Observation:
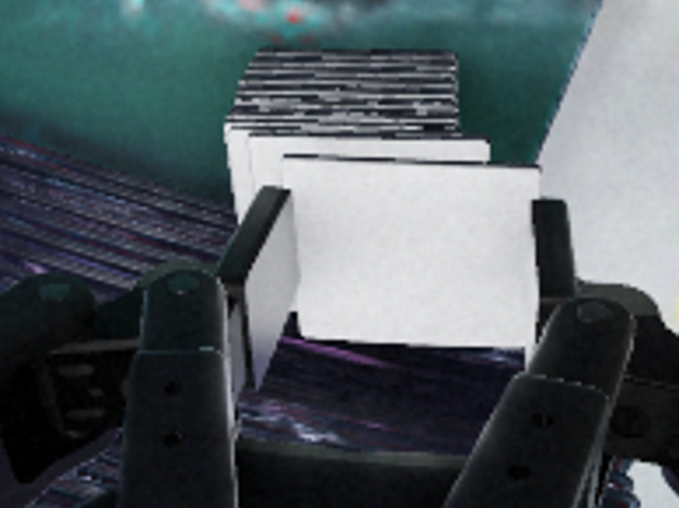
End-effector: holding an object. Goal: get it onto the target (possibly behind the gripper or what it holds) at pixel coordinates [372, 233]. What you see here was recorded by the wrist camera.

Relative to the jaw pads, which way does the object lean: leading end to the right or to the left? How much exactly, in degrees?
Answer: Unclear from this view: somewhere between 33 degrees left and 36 degrees right. I'd look again from closer, or from another side.
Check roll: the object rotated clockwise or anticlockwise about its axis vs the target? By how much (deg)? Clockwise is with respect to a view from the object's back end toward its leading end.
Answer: Clockwise, 1 degree
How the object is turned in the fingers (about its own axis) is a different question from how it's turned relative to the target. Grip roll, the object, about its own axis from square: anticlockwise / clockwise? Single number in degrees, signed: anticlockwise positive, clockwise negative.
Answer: 1
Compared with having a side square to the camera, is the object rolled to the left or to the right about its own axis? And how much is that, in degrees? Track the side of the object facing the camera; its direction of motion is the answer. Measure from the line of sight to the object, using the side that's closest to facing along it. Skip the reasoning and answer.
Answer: Left, 7 degrees
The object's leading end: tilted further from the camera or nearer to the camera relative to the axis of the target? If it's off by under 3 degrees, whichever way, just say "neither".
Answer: neither
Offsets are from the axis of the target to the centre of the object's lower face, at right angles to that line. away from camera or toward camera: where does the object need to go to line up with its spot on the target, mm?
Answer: away from camera, 3.0 mm
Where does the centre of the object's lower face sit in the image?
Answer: (411, 255)
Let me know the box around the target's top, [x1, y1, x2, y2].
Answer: [244, 134, 491, 319]
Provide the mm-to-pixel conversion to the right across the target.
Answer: 4.9
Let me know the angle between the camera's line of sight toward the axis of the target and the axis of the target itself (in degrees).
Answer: 37 degrees
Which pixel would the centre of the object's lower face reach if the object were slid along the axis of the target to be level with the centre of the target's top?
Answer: (414, 228)
